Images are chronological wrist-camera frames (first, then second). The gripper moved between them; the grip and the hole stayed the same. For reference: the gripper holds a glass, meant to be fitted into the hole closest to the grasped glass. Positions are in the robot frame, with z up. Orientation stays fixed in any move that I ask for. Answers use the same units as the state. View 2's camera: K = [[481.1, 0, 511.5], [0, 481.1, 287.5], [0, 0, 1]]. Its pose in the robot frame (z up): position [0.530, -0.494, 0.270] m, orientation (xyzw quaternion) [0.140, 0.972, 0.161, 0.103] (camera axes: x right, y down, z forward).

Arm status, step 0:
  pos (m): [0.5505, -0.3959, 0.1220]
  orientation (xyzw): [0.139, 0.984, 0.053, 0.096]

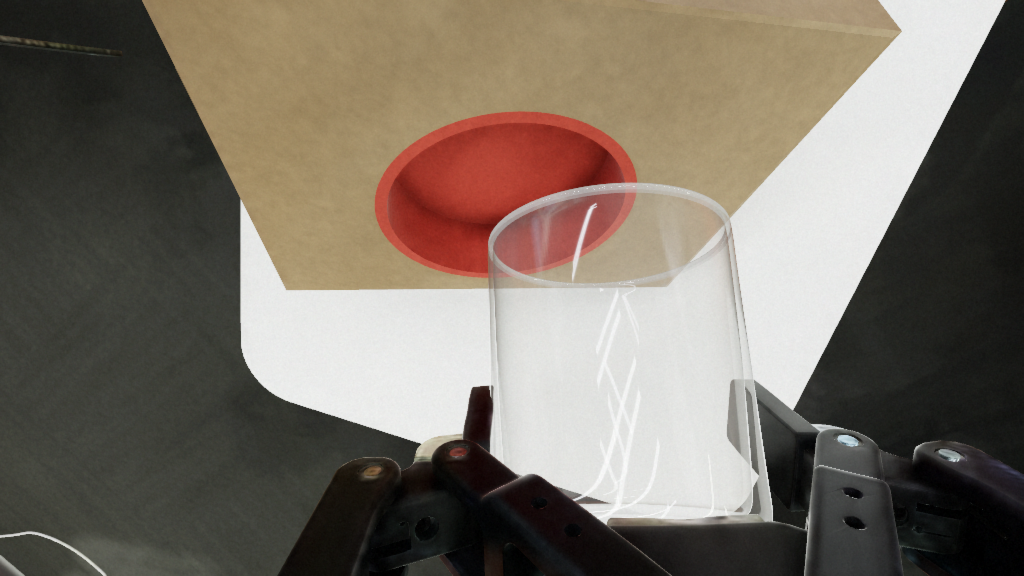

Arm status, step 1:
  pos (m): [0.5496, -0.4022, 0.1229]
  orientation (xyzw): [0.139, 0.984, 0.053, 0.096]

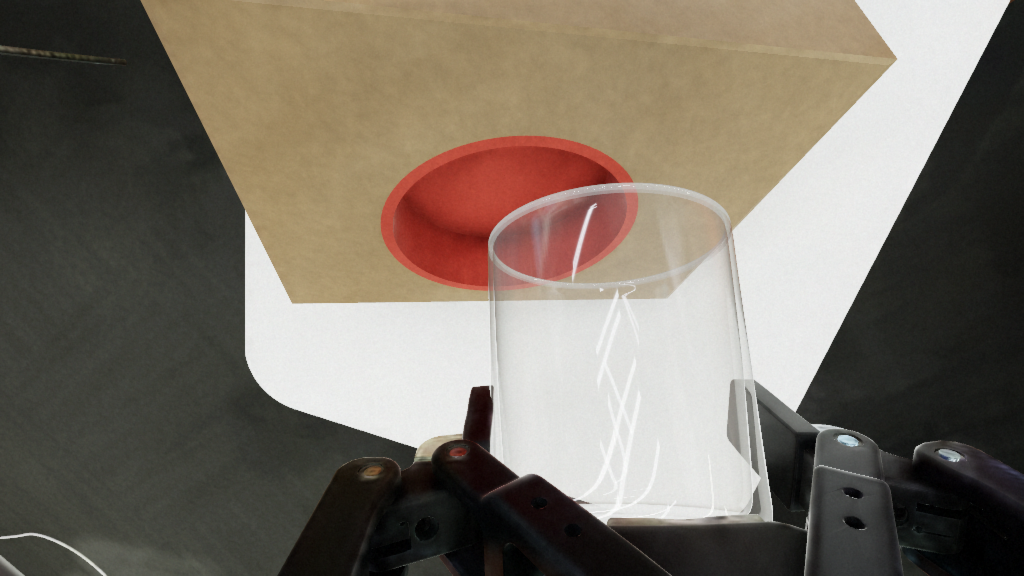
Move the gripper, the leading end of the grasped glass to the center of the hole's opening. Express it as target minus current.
[0.0305, -0.0134, -0.0008]
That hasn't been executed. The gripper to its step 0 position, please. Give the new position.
[0.5505, -0.3959, 0.1220]
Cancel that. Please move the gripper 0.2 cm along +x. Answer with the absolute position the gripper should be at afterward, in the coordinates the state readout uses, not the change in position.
[0.5516, -0.4022, 0.1229]
